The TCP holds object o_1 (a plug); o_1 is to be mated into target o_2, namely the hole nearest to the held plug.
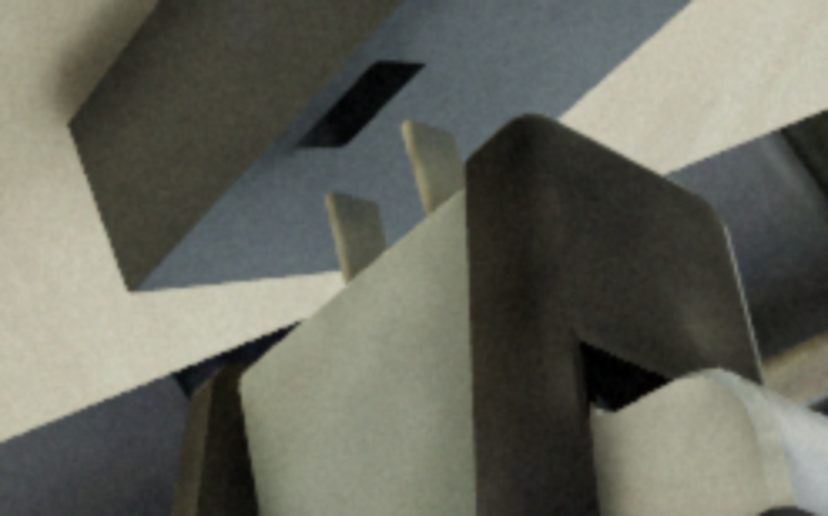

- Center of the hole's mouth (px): (358, 106)
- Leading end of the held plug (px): (387, 164)
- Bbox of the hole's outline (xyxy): [292, 60, 426, 148]
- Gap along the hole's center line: 7.6 mm
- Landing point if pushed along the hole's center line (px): (357, 103)
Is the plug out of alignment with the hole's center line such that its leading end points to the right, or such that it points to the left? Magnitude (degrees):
10.0 deg right
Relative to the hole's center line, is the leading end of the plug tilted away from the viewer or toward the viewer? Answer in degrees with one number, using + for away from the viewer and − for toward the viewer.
11.4
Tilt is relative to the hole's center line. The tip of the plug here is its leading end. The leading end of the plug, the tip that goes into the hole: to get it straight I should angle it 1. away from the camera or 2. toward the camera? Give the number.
2
